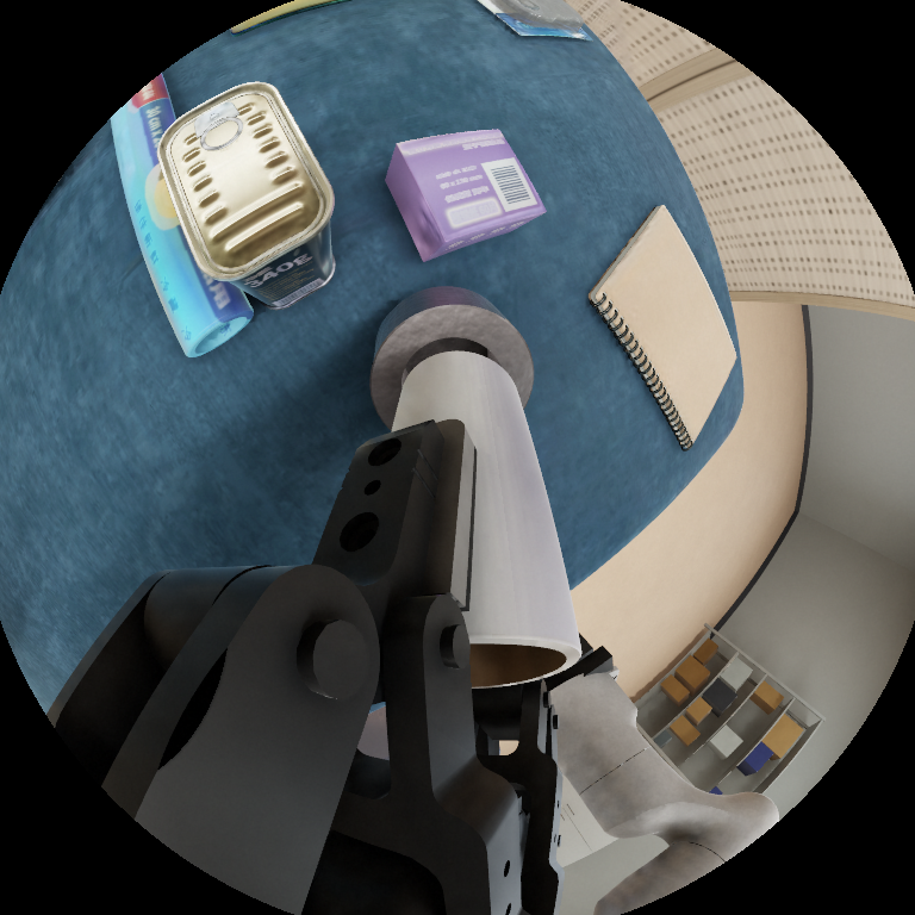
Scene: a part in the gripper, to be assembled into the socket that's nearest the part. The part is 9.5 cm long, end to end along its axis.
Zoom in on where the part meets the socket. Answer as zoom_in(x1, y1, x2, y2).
zoom_in(230, 120, 730, 620)
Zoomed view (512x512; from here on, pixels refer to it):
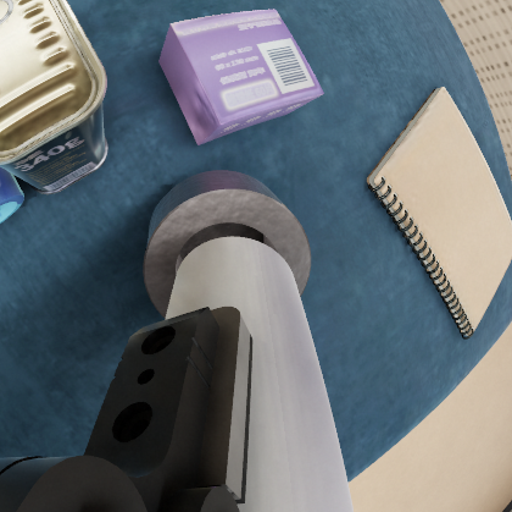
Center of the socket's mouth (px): (229, 273)
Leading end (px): (236, 293)
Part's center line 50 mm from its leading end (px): (238, 394)
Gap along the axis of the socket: 29.7 mm
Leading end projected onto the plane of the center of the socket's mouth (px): (226, 259)
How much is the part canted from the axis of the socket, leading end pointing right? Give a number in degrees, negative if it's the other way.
7
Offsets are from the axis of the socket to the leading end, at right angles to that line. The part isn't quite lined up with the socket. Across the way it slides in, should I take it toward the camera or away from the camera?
away
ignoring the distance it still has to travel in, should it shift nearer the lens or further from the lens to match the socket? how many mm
further from the lens, 7.1 mm
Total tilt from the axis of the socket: 7 deg
